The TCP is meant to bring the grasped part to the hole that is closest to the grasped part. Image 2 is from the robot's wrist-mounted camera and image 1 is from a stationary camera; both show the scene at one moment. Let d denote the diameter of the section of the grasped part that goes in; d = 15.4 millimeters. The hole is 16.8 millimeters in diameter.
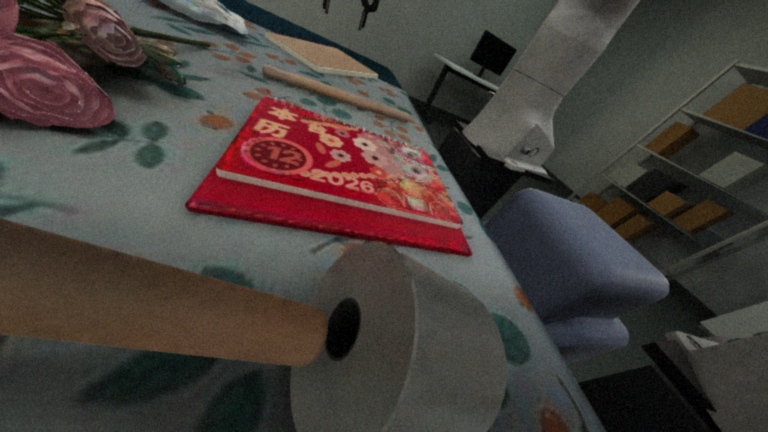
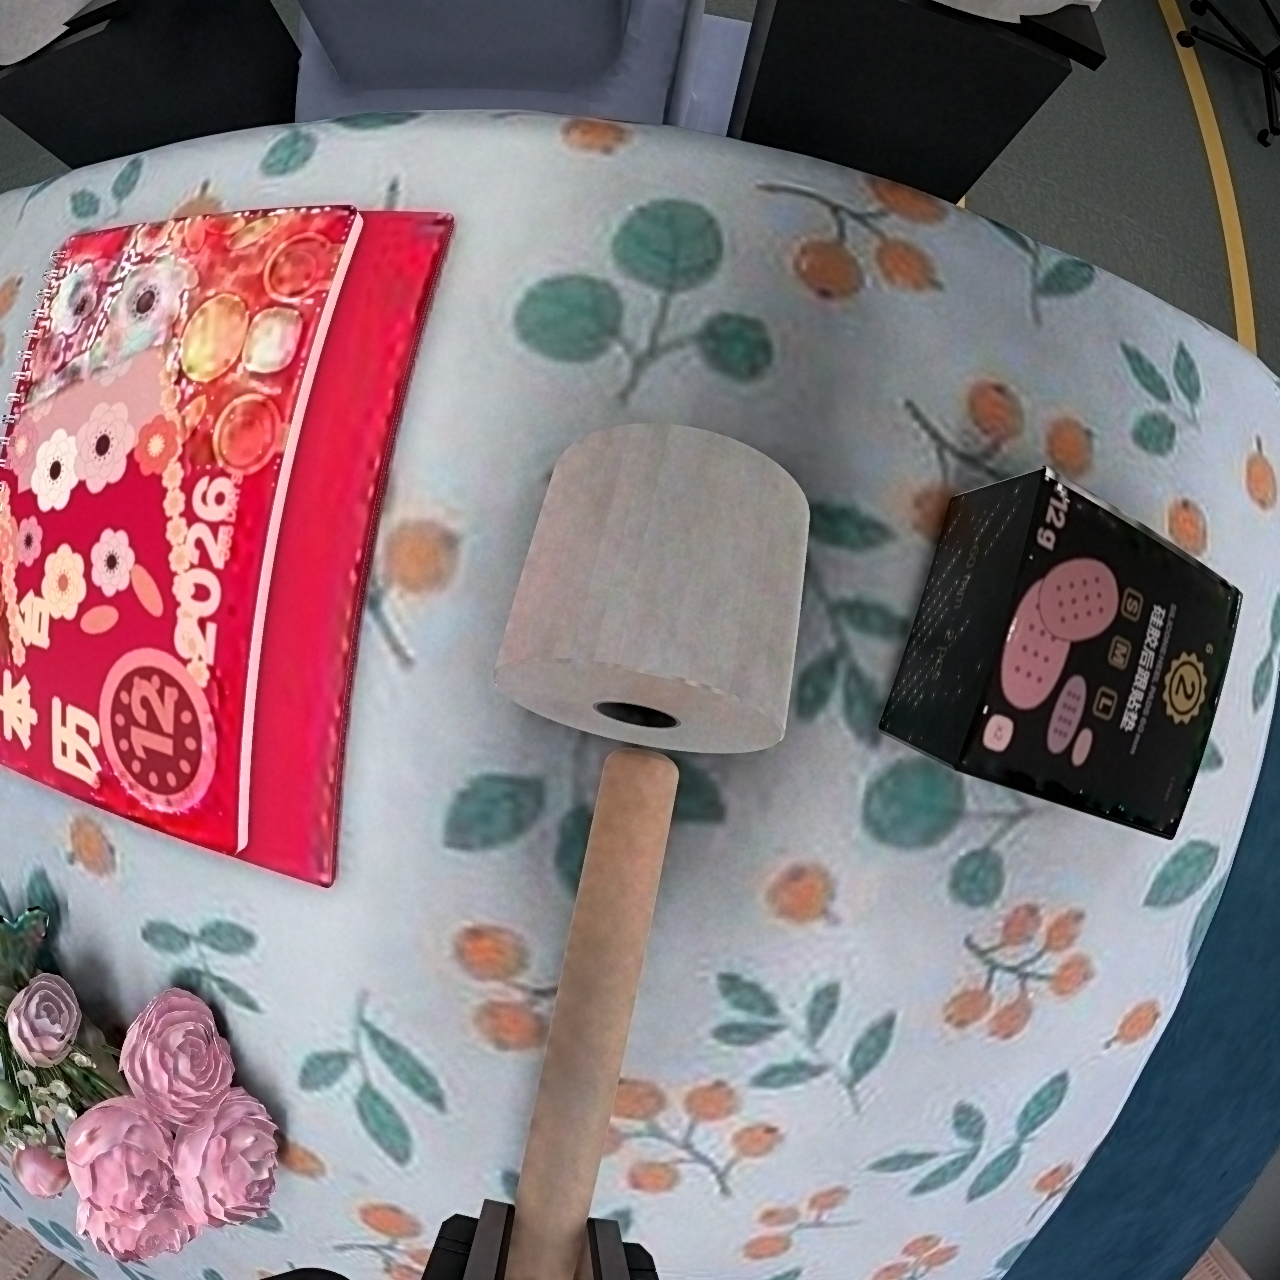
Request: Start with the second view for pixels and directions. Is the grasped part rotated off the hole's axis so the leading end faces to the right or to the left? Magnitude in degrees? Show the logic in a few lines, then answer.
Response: Leading end at (645, 749)
50 mm back along its center line: (598, 988)
If it were straight, that would be at (595, 988)
The difference has a component of 2.3 px to the right
At about 5.08 px/mm, that's 2.3 / 5.08 = 0.5 mm
Its rear end leans asin(0.5 / 50) = 1° that way, so its leading end points to the left
=> 1° left
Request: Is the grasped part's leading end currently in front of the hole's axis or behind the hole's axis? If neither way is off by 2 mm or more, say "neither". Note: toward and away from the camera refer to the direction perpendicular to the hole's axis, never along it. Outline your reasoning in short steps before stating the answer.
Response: The second view: leading end at (645, 749), hole at (636, 715)
The first view: leading end at (320, 337), hole at (342, 327)
Let g be the gap along the axis, d the offset away from the second view's camera, and s the offset to the right in the second view
s ≈ 3.2 mm
In the second view it looks 6.6 mm out along the axis: 0.97 g + 0.23 d = 6.6
In the first view it looks 4.0 mm across the axis (down is positive): 0.47 d + 0.88 s = 4.0
Solving: g = 6.2 mm, d = 2.5 mm
=> behind
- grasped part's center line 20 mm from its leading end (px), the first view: (252, 323)
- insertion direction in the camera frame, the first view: [0.70, 0.47, 0.54]
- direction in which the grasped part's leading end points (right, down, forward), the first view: [0.70, 0.46, 0.54]
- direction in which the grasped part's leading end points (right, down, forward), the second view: [0.19, -0.92, 0.34]
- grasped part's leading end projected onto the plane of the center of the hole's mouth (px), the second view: (651, 721)
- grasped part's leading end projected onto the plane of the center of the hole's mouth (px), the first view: (336, 340)
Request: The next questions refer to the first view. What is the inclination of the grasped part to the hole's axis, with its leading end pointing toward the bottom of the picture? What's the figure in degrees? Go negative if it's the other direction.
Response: 0
